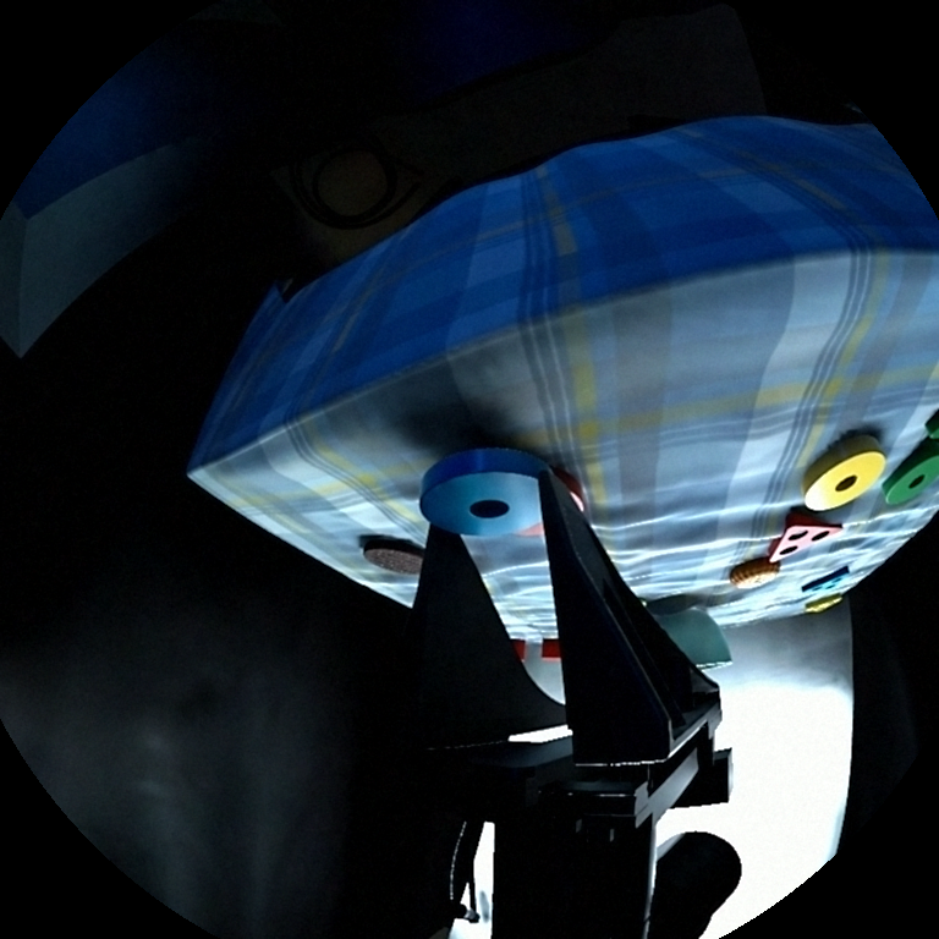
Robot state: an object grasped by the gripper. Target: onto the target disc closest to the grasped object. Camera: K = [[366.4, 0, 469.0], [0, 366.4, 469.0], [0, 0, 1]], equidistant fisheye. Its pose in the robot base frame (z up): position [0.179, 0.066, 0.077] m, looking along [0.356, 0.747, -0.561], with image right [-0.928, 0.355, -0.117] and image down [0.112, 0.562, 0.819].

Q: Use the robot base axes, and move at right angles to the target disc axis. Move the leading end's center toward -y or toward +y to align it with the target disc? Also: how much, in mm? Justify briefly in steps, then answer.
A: Move to the right ≈ 14.4 mm, along [-0.95, 0.30, 0.00]
Move away from the viewer ≈ 22.2 mm, along [0.30, 0.95, 0.00]
y: 14.4 × 0.3 + 22.2 × 0.95 = 25.4 mm
Final answer: 25.4 mm +y
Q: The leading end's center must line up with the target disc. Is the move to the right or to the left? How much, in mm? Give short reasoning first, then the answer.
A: Leading end at [487, 487], target disc at [526, 511]
Gap along the axis ≈ 4.0 mm
Pushed straight on, it lands at [488, 478]
Its miss has a component of 39.6 px to the left
Scale that way ≈ 2.74 px/mm
Offset = 39.6 / 2.74 = 14.5 mm
Final answer: 14.5 mm right
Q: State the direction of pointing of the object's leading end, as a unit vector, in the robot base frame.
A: [0.12, -0.06, -0.99]
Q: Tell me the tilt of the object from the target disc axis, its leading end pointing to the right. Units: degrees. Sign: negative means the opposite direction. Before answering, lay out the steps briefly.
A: Leading end at [487, 487]
10 mm back along its center line: [489, 514]
If it were straight, that would be at [484, 514]
The difference has a component of 4.2 px to the right
At about 3.12 px/mm, that's 4.2 / 3.12 = 1.3 mm
Its tail end leans asin(1.3 / 10) = 7° that way, so its leading end points to the left
Final answer: -7
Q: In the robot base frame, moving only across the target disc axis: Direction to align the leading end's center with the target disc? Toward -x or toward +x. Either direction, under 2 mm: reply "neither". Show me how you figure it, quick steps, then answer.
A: Move to the right ≈ 14.4 mm, along [-0.95, 0.30, 0.00]
Move away from the viewer ≈ 22.2 mm, along [0.30, 0.95, 0.00]
x: 14.4 × -0.95 + 22.2 × 0.3 = -7.0 mm
Final answer: -x
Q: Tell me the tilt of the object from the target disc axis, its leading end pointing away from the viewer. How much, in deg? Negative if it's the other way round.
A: -1
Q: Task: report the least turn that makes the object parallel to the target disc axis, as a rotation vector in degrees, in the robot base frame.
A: [4, 7, 0]
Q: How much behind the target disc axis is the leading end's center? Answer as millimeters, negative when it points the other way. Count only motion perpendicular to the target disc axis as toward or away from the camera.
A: -22.2
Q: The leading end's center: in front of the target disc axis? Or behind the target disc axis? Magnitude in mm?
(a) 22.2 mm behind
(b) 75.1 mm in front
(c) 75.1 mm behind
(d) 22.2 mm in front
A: d
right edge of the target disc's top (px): [583, 515]
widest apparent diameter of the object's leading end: 134 px
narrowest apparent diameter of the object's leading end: 70 px
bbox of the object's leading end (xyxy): [420, 447, 554, 517]
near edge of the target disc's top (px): [531, 479]
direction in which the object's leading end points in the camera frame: [-0.02, -0.83, 0.55]
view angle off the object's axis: 59°
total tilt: 8°
